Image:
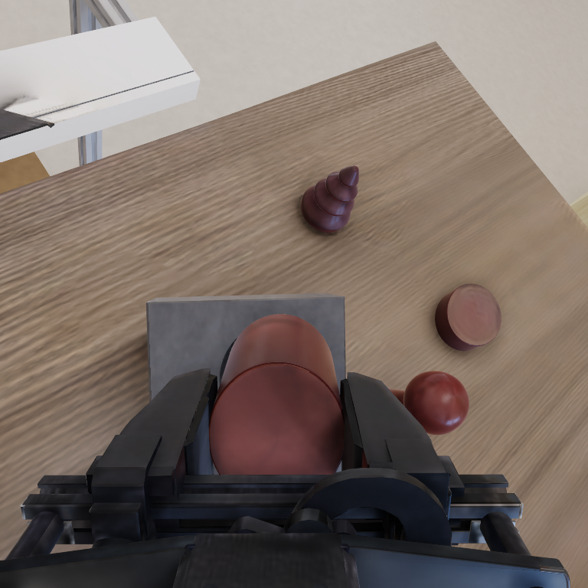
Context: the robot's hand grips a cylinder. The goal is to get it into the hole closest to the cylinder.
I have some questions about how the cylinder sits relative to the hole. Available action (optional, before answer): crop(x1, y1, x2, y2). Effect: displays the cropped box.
crop(190, 230, 430, 470)
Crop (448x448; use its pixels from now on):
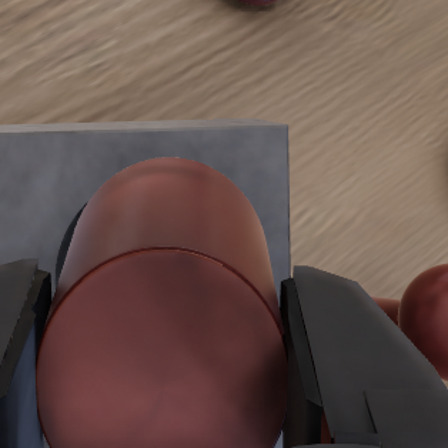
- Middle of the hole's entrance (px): (142, 278)
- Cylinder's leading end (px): (168, 267)
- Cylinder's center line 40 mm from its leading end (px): (166, 386)
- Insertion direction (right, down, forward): [-0.15, -0.04, 0.99]
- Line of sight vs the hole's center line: 13°

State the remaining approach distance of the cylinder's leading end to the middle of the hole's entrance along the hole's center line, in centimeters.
Can't tell exactly when looking along the axis: about 2.50 to 4.60 cm. A side view would settle it.
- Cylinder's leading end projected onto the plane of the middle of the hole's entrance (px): (150, 238)

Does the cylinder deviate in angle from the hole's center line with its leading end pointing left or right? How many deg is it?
Right, 7°

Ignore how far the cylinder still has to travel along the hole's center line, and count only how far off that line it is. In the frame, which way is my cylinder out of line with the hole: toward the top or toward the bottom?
top

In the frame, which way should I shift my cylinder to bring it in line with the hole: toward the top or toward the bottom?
bottom

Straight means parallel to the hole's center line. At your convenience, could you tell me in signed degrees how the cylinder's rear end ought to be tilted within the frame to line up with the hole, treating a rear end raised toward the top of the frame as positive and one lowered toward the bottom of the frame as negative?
+13°

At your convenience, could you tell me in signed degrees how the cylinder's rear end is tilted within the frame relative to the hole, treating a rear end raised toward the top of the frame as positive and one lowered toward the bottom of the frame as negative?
-13°

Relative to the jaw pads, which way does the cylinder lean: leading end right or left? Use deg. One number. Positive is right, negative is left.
-1
